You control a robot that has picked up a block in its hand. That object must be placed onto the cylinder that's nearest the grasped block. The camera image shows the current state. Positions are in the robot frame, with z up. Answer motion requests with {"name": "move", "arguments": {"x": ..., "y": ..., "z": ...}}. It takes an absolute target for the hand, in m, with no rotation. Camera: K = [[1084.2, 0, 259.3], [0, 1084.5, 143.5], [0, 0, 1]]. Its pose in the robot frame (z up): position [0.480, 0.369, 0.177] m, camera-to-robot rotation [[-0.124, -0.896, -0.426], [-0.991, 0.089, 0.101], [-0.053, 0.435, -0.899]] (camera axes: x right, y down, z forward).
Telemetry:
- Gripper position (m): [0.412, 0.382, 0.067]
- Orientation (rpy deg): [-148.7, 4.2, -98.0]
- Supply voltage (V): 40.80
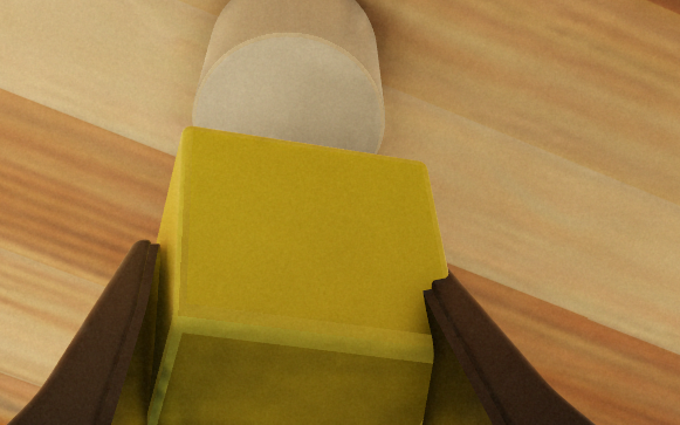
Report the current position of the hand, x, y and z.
[0.412, 0.382, 0.067]
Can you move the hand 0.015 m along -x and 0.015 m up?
{"name": "move", "arguments": {"x": 0.397, "y": 0.382, "z": 0.082}}
